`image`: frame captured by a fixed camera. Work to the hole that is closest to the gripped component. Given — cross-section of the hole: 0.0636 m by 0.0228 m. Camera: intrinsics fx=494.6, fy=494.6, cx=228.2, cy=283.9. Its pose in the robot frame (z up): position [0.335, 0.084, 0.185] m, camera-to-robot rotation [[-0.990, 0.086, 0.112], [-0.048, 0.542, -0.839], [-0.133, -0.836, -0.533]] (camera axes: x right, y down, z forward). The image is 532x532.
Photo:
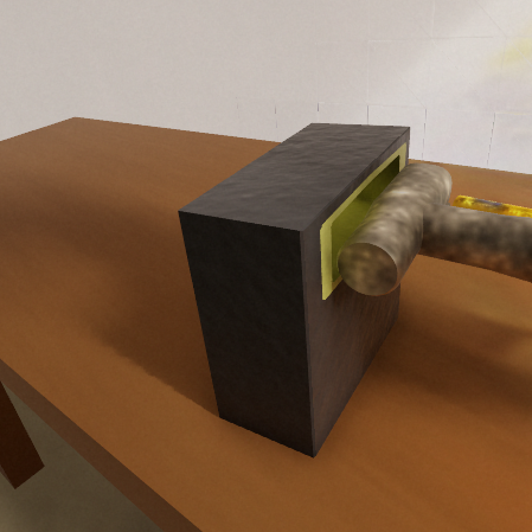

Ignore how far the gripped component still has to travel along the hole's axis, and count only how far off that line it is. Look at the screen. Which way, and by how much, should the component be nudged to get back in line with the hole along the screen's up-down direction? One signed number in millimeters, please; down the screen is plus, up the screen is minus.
-1.6 mm

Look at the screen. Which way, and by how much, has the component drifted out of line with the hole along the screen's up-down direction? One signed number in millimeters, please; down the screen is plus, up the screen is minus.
+1.6 mm

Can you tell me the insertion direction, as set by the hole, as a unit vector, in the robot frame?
[0.86, -0.52, 0.00]

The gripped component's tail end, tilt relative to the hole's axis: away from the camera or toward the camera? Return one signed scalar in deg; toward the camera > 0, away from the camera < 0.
-3

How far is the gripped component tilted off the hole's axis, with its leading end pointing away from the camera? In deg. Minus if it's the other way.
-3

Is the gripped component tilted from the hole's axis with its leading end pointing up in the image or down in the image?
up

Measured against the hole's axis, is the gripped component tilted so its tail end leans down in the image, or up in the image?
down

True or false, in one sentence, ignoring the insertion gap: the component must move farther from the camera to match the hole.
True, it must move farther from the camera.

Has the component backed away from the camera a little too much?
No

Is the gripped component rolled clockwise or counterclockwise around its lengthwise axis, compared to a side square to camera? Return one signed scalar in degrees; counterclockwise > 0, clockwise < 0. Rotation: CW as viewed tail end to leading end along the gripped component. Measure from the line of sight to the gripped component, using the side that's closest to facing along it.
29

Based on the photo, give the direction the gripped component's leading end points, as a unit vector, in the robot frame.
[0.86, -0.50, 0.07]

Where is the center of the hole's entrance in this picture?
(369, 212)

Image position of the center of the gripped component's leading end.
(368, 217)

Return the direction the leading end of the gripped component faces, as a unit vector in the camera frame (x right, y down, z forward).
[-0.84, -0.26, 0.48]

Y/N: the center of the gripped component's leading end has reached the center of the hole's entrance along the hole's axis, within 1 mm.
yes

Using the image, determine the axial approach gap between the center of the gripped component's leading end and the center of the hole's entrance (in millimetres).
0.7 mm

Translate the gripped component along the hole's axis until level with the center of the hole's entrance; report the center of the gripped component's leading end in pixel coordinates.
(366, 217)

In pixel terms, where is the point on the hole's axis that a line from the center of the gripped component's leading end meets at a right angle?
(371, 213)
